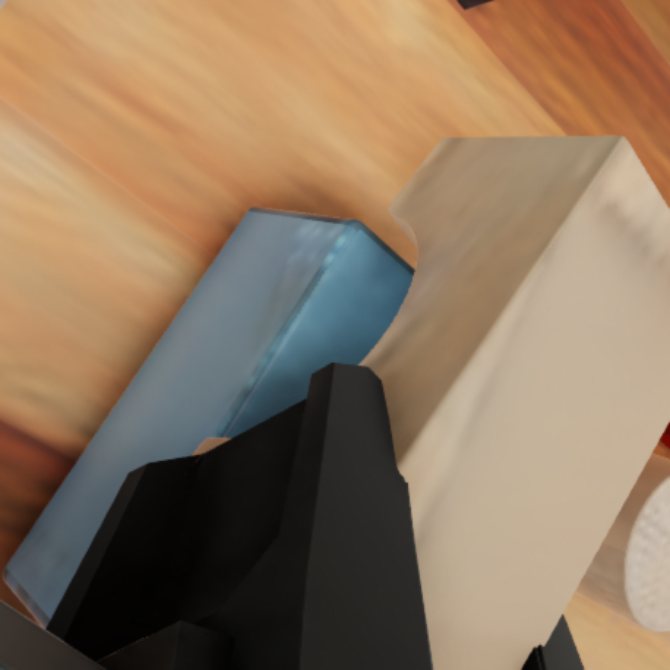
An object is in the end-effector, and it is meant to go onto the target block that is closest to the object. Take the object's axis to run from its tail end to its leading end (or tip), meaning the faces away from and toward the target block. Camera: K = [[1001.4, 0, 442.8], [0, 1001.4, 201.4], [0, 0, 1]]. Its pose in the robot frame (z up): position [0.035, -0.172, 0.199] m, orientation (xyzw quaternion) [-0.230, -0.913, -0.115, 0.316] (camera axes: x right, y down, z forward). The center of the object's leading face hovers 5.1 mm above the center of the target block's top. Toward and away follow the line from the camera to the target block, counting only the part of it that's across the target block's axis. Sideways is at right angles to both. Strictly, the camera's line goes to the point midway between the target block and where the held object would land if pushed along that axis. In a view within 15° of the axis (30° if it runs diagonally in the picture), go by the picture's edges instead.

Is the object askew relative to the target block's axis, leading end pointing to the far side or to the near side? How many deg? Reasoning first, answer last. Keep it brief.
Leading end at x=361, y=398
30 mm back along its center line: x=536, y=456
If it were straight, that would be at x=532, y=464
The difference has a component of 1.4 px to the far side
At about 6.93 px/mm, that's 1.4 / 6.93 = 0.2 mm
Its tail end leans asin(0.2 / 30) = 0° that way
So: 0 degrees

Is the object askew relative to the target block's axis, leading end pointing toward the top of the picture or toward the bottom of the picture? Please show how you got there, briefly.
Leading end at x=361, y=398
30 mm back along its center line: x=536, y=456
If it were straight, that would be at x=532, y=464
The difference has a component of 8.7 px toward the top of the picture
At about 10.21 px/mm, that's 8.7 / 10.21 = 0.9 mm
Its tail end leans asin(0.9 / 30) = 2° that way, so its leading end points toward the bottom of the picture
So: Down

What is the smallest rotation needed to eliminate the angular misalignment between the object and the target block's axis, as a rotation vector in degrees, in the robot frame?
[-1, 2, 0]

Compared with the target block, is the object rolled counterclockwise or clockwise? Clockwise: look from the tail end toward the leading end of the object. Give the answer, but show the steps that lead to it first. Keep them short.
Across its leading end, its midline runs from x=194, y=629 to x=496, y=213
Matched to the target block, that would run from x=219, y=644 to x=480, y=194
So it's rolled about 7° clockwise
So: Clockwise

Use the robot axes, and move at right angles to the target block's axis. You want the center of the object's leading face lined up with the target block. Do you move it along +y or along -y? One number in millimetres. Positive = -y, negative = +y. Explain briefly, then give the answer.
Move toward the bottom of the picture ≈ 11.3 mm, along [0.84, 0.54, 0.00]
Move to the far side ≈ 1.2 mm, along [-0.54, 0.84, 0.00]
y: 11.3 × 0.54 + 1.2 × 0.84 = 7.1 mm
So: -7.1

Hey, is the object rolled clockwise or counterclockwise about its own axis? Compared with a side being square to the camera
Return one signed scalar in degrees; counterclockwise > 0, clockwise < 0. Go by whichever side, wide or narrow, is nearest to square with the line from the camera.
-22

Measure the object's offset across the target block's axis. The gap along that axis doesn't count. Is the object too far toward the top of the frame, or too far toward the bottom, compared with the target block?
Too far toward the top

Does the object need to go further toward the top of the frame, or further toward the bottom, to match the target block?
Further toward the bottom

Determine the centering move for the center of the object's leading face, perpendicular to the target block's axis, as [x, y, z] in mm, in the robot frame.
[8.9, 7.1, 0.0]
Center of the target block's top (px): x=307, y=477
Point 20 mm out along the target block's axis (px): x=403, y=528
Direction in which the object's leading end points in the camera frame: [-0.65, -0.04, 0.76]
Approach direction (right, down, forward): [-0.63, -0.06, 0.77]
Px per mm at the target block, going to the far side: 6.5
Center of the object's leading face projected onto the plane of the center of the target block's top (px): x=338, y=390
